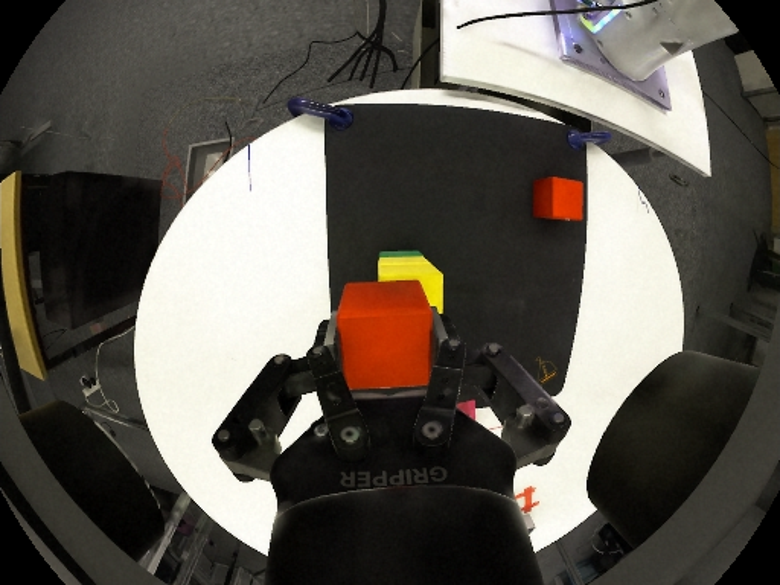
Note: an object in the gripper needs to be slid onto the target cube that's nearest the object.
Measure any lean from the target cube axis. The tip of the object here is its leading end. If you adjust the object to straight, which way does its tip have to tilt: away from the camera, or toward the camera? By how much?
Away from the camera, 8 degrees
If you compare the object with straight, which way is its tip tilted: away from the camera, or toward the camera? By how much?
Toward the camera, 8 degrees
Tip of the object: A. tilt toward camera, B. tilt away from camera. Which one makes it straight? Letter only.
B
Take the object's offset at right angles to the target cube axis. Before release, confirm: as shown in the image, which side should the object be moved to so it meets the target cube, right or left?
Right
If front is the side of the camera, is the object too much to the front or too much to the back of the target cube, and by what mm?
Too much to the front, 5.7 mm.
